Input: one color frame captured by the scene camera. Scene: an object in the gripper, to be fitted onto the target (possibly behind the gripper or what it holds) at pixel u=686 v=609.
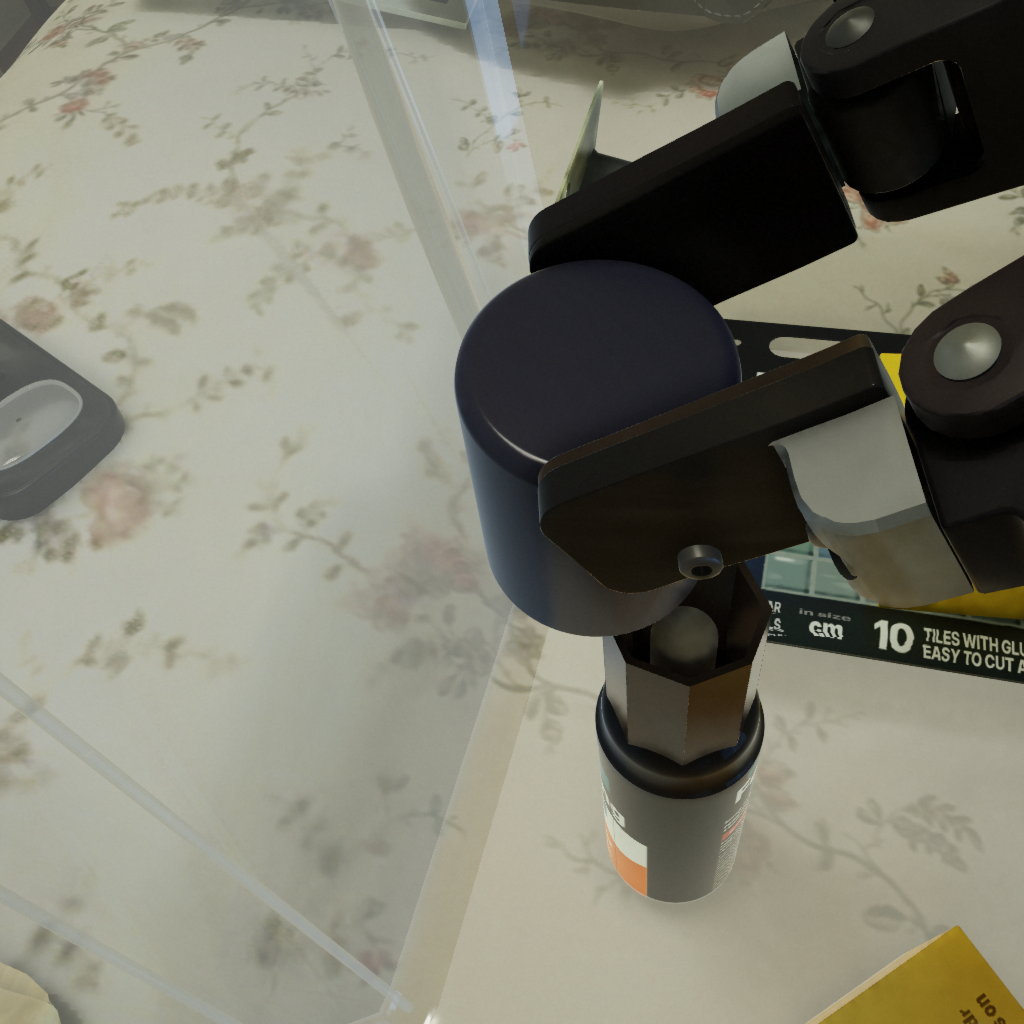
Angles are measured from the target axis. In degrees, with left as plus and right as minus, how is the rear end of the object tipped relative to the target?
-3°
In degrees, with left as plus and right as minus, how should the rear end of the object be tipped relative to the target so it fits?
+3°
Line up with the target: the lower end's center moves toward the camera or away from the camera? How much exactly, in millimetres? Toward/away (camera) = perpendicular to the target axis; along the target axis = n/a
1 mm toward
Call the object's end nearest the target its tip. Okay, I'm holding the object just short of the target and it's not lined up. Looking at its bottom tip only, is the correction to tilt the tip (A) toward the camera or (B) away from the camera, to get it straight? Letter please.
A
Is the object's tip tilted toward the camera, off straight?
No.
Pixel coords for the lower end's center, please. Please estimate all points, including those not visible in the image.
(595, 533)
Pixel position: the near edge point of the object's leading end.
(592, 637)
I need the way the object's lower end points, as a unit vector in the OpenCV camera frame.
[0.07, 0.48, 0.88]
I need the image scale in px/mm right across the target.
5.9
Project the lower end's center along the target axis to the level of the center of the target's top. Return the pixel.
(601, 605)
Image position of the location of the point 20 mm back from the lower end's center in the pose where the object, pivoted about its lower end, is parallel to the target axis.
(590, 451)
